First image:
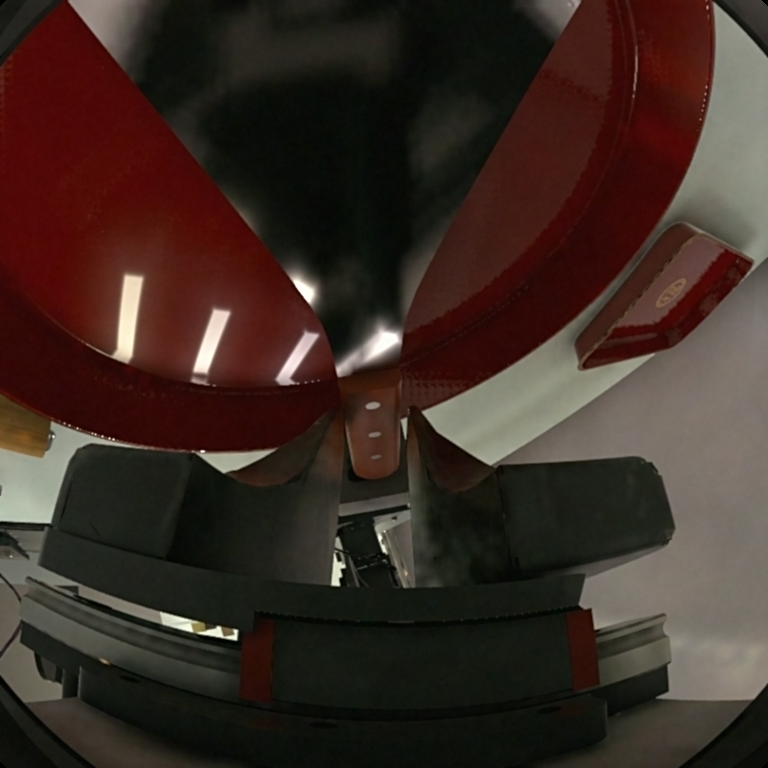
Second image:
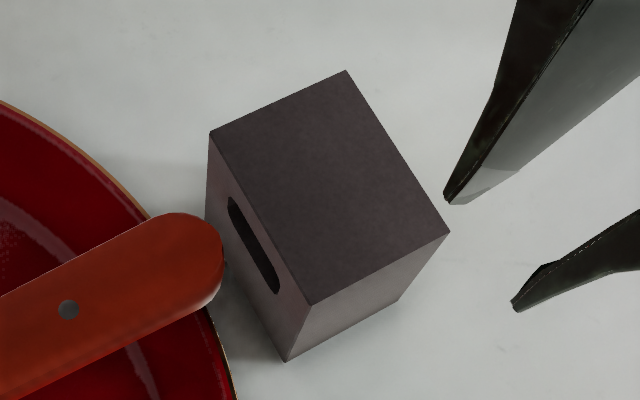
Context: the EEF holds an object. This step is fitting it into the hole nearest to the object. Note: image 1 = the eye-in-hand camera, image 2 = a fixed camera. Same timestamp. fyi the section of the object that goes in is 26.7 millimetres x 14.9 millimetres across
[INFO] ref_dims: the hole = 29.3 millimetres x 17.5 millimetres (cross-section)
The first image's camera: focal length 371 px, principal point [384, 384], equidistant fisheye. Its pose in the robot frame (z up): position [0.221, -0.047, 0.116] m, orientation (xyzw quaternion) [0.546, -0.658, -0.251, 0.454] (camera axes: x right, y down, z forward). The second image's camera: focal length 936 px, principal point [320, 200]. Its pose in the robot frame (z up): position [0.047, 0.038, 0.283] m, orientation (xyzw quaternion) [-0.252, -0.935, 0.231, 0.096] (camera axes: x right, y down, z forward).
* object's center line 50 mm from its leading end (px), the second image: [45, 329]
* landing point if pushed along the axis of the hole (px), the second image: [246, 228]
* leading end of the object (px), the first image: [375, 467]
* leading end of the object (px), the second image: [217, 242]
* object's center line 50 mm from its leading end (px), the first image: [373, 437]

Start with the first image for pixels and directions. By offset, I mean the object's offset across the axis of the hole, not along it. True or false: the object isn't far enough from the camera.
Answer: True

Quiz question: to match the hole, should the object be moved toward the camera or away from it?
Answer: Away from it
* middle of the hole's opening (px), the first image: [368, 466]
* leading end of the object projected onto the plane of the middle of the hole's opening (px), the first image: [376, 470]
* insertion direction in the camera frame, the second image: [0.85, -0.43, 0.30]

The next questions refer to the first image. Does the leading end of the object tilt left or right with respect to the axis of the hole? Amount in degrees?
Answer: right, 0.6°
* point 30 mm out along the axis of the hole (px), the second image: [154, 295]

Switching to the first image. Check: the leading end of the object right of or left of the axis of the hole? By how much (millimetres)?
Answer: right, 4.7 mm

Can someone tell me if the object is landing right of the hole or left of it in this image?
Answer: It's landing right of it.
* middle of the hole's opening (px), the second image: [252, 245]
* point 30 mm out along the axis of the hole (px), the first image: [366, 451]
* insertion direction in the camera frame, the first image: [-0.01, 0.49, 0.87]
